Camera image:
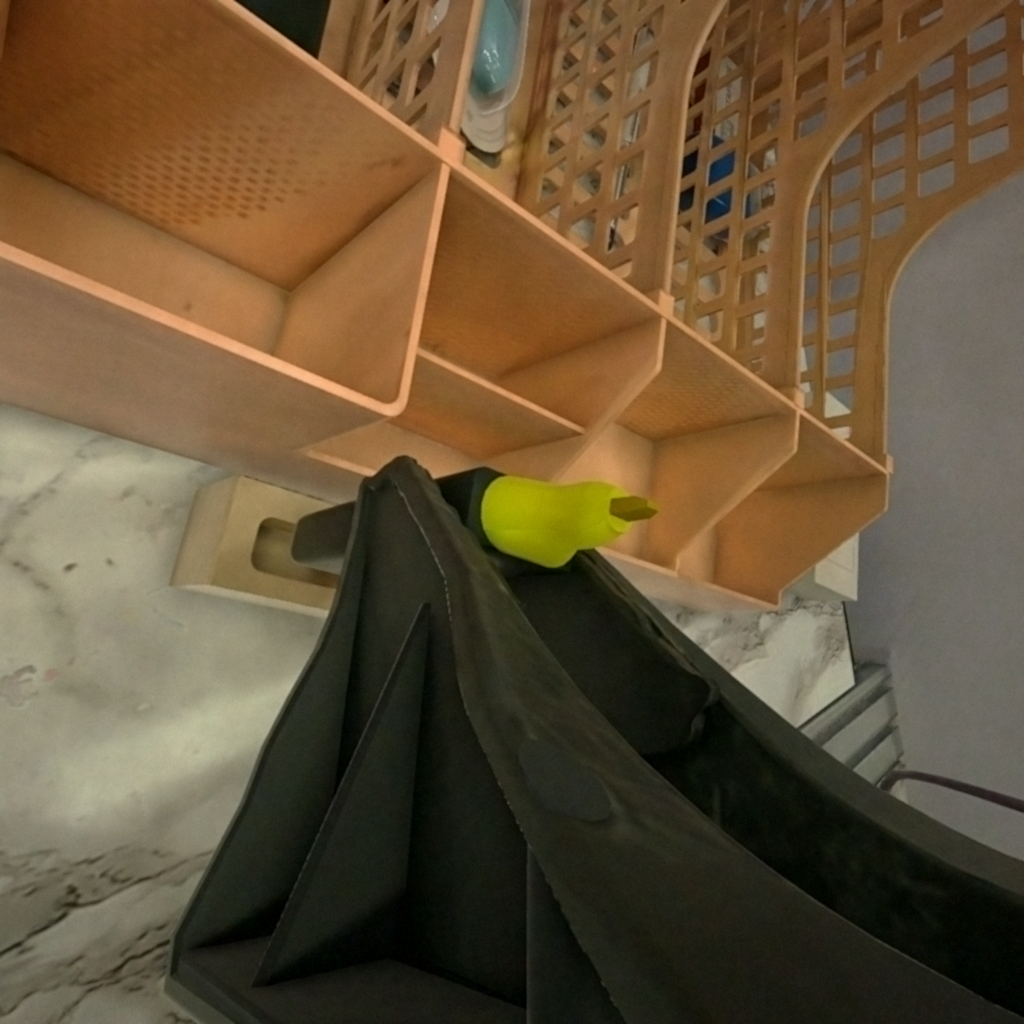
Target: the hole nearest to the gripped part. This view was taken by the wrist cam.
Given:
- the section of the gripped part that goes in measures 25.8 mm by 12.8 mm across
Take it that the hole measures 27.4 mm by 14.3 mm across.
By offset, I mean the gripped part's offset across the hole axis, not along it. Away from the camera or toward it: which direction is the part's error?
Away from the camera.
